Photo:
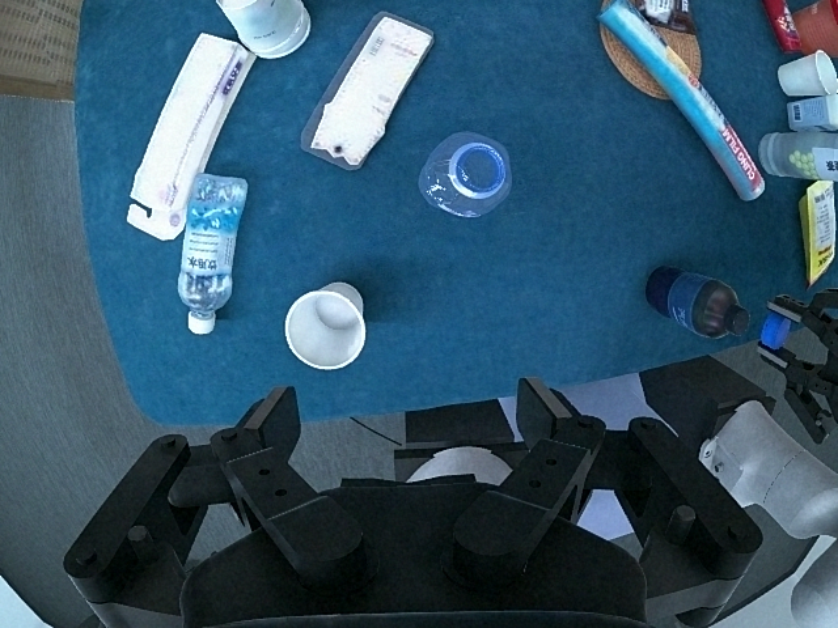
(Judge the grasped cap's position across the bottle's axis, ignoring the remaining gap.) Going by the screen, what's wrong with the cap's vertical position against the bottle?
It's high
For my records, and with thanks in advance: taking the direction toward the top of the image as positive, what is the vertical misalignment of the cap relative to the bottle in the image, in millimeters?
+9 mm
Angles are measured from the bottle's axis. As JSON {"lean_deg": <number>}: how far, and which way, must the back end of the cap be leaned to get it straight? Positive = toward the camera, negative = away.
{"lean_deg": 11}
